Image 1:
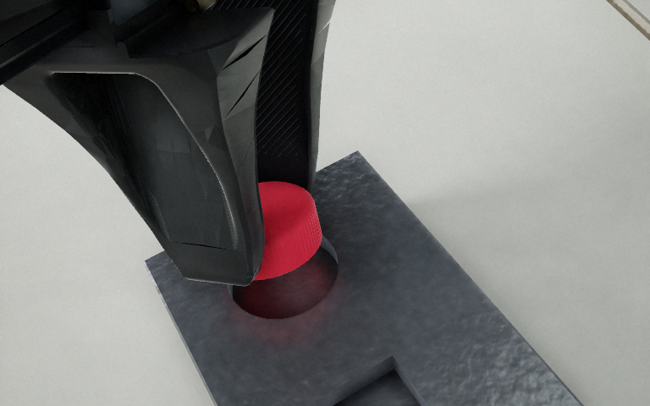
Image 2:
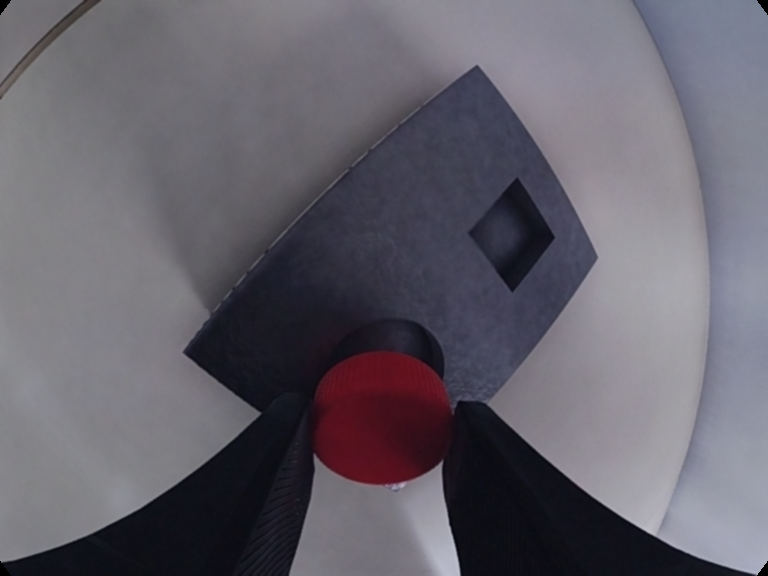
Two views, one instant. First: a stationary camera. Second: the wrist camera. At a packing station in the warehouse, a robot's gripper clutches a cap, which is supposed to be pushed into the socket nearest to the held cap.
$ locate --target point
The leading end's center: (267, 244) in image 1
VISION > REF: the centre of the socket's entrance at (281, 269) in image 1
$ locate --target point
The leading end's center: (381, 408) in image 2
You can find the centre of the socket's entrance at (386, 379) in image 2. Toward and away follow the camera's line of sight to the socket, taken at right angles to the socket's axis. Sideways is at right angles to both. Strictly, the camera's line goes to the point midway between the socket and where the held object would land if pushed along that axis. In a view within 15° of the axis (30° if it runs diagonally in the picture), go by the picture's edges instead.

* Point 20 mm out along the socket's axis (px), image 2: (419, 424)
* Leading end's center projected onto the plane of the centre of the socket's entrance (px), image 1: (271, 257)
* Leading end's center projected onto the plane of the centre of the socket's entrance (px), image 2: (373, 395)
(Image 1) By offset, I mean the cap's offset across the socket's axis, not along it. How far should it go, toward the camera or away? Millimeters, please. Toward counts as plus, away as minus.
+4.9 mm
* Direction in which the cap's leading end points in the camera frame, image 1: [0.18, 0.82, 0.54]
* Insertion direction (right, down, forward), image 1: [0.14, 0.63, 0.76]
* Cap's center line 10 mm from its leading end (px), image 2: (381, 438)
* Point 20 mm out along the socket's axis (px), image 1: (267, 225)
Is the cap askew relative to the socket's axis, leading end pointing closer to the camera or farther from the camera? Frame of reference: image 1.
Closer
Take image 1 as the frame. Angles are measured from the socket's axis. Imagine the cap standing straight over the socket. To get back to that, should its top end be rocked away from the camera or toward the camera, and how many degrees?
Toward the camera, 17 degrees.
